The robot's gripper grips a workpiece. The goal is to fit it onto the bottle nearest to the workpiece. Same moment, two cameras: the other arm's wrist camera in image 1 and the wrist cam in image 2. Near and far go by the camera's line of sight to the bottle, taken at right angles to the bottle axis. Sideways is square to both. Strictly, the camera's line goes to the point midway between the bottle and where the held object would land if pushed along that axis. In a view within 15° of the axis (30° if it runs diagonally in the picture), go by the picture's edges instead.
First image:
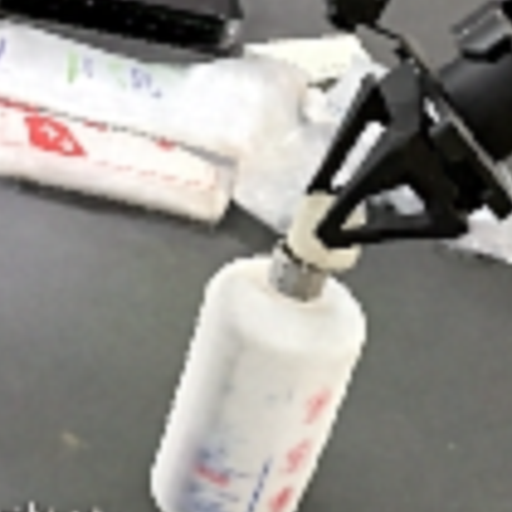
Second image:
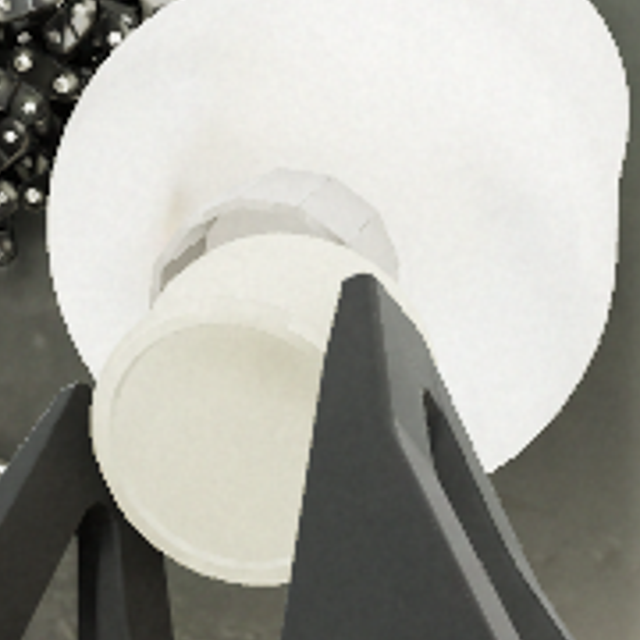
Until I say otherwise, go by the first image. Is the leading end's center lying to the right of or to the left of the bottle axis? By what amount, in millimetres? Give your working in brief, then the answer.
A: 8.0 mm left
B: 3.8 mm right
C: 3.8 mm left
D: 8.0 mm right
Leading end at [321, 249], bottle at [304, 254]
Gap along the axis ≈ 3.9 mm
Pushed straight on, it lands at [319, 255]
Its miss has a component of 14.6 px right
Scale that way ≈ 1.83 px/mm
Offset = 14.6 / 1.83 = 8.0 mm
Answer: D
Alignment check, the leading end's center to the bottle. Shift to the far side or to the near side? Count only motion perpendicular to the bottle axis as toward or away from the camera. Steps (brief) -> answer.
The first image: leading end at [321, 249], bottle at [304, 254]
The second image: leading end at [291, 374], bottle at [258, 311]
Let g be the gap along the axis, d the offset away from the first image's camera, and s the offset to the right in the first image
s ≈ 7.9 mm
In the first image it looks 5.6 mm out along the axis: 0.88 g + 0.48 d = 5.6
In the second image it looks 3.1 mm out along the axis: 0.39 g - 0.7 d + 0.59 s = 3.1
Solving: g = 3.9 mm, d = 4.4 mm
Answer: Near side
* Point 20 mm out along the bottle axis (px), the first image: [314, 223]
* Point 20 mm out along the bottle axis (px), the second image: [214, 358]
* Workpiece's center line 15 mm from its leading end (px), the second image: [259, 416]
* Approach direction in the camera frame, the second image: [0.27, -0.22, 0.94]
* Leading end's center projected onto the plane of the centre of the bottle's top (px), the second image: [298, 364]
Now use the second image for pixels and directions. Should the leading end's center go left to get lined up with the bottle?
Yes
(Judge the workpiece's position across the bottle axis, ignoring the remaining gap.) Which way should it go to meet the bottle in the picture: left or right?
Left
